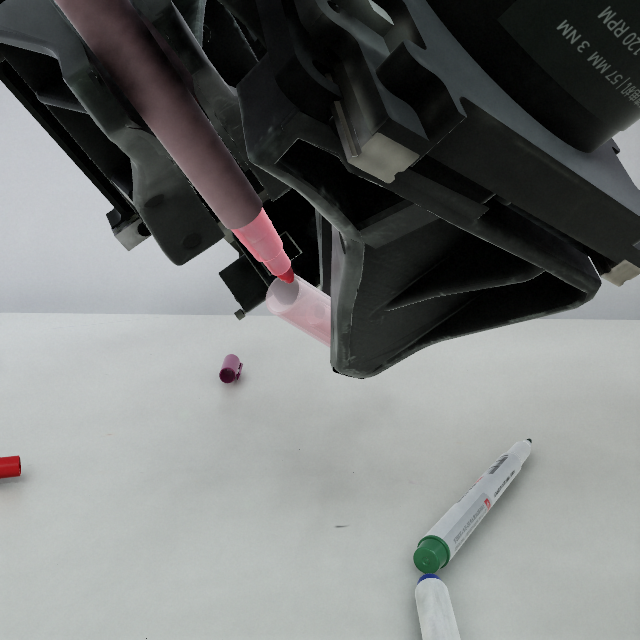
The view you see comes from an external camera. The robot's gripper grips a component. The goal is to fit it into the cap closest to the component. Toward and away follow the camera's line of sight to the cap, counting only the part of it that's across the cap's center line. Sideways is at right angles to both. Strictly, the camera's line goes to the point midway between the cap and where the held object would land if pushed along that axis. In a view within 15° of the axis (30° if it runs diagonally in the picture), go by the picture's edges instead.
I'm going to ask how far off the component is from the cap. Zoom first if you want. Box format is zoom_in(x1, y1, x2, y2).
zoom_in(210, 190, 340, 320)
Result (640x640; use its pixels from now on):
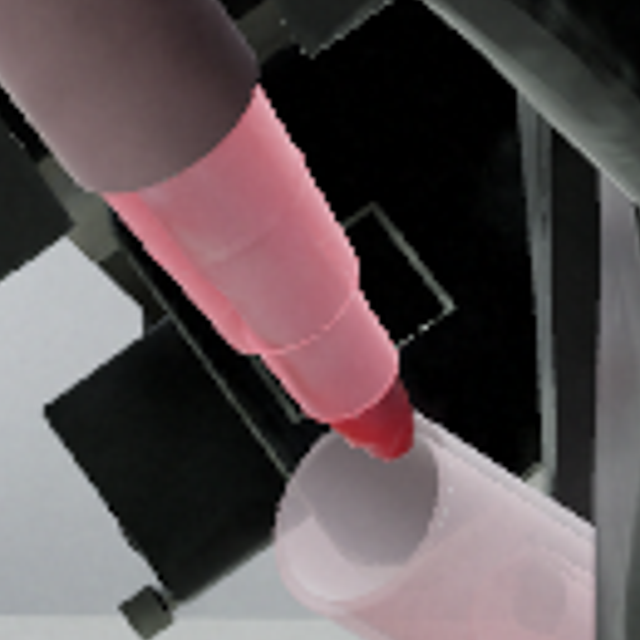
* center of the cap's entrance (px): x=360, y=509
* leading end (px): x=402, y=450
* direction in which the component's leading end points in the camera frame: [0.44, 0.62, 0.66]

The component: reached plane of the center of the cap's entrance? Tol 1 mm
yes
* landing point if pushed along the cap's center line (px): x=411, y=455
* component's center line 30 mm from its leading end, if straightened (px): x=42, y=215

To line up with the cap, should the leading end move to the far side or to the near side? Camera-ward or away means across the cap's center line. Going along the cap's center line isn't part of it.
far side

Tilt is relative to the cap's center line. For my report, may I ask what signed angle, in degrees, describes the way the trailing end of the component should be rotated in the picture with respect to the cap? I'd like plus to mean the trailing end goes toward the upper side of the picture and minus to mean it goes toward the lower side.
-17°

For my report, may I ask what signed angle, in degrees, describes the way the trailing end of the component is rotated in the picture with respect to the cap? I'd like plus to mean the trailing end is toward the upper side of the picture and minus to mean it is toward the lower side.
+17°
